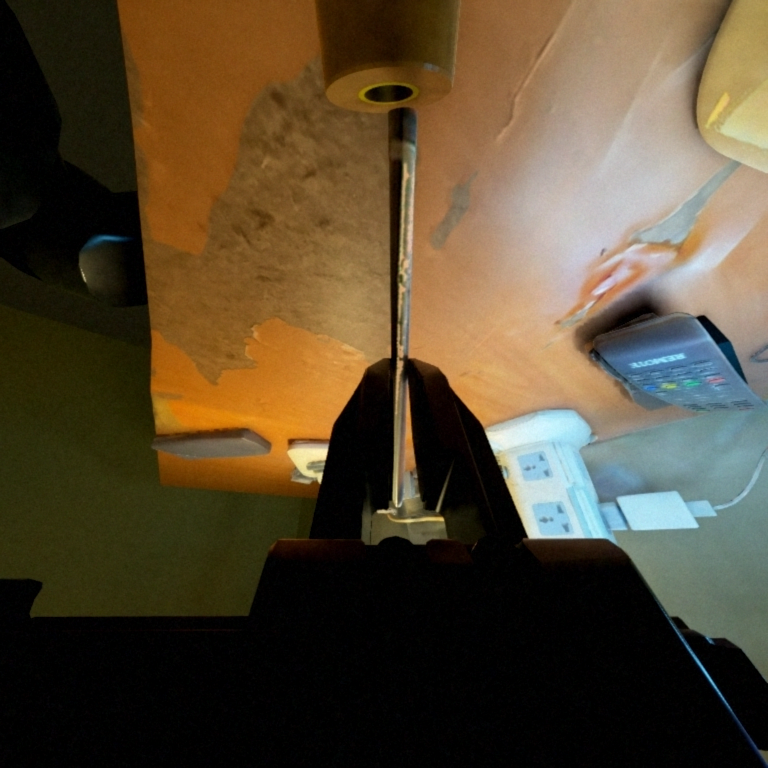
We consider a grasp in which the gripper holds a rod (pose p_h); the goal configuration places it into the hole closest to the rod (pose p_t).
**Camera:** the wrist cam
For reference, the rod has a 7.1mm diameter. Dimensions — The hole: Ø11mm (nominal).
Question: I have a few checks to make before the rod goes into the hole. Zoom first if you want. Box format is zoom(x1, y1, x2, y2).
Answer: zoom(300, 60, 510, 270)
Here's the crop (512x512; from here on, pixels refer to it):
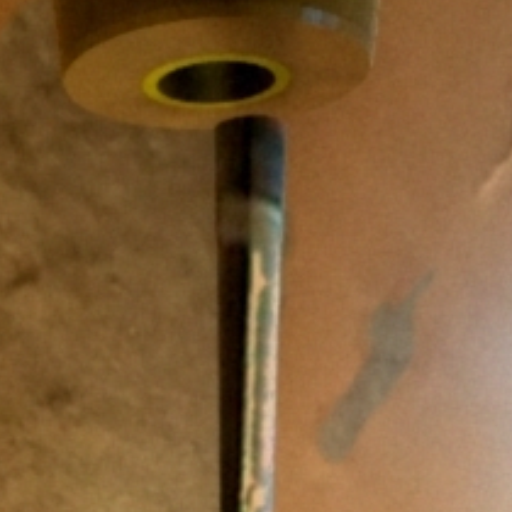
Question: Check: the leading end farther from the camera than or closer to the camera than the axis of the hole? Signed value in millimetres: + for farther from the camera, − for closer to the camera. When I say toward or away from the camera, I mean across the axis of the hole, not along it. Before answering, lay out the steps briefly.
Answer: Leading end at [250, 128], hole at [216, 83]
Gap along the axis ≈ 2.4 mm
Pushed straight in, it lands at [250, 91]
Its miss has a component of 9.7 px farther from the camera
Scale that way ≈ 3.69 px/mm
Offset = 9.7 / 3.69 = 2.6 mm
Answer: 2.6
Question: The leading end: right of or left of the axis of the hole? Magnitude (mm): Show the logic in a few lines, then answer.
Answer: Leading end at [250, 128], hole at [216, 83]
Gap along the axis ≈ 2.4 mm
Pushed straight in, it lands at [250, 91]
Its miss has a component of 34.4 px right
Scale that way ≈ 10.61 px/mm
Offset = 34.4 / 10.61 = 3.2 mm
Answer: right, 3.2 mm
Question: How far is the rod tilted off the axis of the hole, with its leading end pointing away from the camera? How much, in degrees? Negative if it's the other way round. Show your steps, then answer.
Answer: If it were straight, the rod would be seen about 79° from end-on
It's seen about 76° from end-on
Its rear end leans 79 - 76 = 3° closer to the camera, so its leading end points farther from the camera
Answer: 3
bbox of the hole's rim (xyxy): [156, 60, 276, 103]
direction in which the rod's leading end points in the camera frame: [-0.03, -0.82, -0.56]
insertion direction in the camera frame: [-0.04, -0.80, -0.60]
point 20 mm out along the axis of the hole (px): [220, 351]
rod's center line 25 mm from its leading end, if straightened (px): [248, 424]
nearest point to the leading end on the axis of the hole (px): [216, 122]
